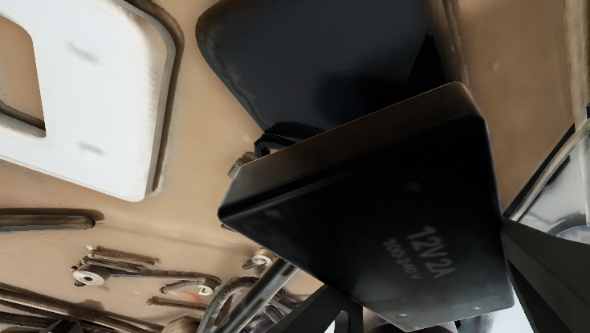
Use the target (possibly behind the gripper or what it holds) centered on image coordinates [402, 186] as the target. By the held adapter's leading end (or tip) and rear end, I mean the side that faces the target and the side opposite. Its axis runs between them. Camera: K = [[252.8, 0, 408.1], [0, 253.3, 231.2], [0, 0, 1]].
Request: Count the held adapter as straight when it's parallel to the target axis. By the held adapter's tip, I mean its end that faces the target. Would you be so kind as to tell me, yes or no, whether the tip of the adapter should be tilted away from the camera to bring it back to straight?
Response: Yes
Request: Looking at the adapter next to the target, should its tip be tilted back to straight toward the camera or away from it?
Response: Its tip should be tilted back away from the camera.
